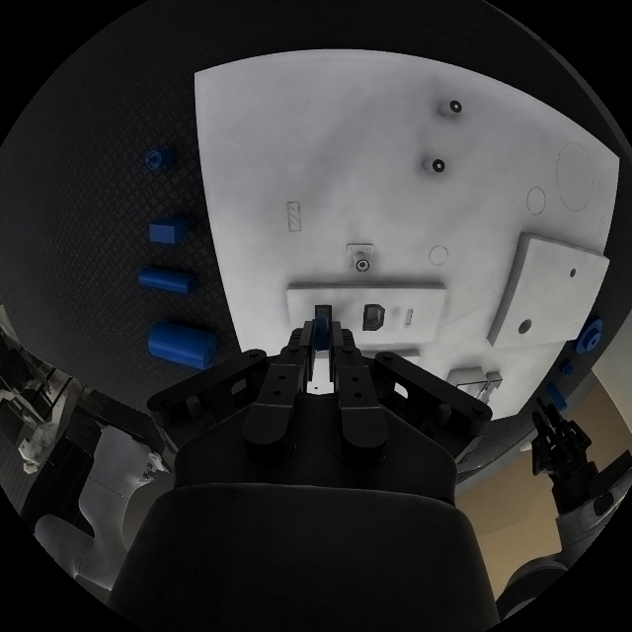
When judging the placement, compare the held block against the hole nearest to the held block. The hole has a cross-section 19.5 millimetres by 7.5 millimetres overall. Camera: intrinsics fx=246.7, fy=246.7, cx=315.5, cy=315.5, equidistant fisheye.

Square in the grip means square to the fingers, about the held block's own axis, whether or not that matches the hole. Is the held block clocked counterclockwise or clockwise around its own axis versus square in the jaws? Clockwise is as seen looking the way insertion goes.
counterclockwise
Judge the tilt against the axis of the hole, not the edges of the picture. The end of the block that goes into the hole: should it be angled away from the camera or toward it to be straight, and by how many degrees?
Toward the camera, 15°
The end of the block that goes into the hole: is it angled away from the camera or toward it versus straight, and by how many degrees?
Away from the camera, 15°
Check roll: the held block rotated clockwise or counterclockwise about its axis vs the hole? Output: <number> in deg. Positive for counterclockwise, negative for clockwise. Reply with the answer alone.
+11
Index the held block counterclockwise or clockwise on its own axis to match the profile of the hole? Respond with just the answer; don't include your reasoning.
clockwise
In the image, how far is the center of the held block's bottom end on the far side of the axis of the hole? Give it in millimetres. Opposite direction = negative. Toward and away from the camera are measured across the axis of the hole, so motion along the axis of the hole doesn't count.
0
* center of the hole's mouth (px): (323, 318)
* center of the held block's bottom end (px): (322, 327)
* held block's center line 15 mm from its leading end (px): (322, 335)
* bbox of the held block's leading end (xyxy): [315, 314, 330, 339]
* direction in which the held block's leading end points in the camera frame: [0.04, -0.33, 0.94]
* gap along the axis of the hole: 10 mm
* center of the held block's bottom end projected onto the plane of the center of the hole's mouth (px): (323, 319)
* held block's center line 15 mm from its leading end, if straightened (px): (322, 341)
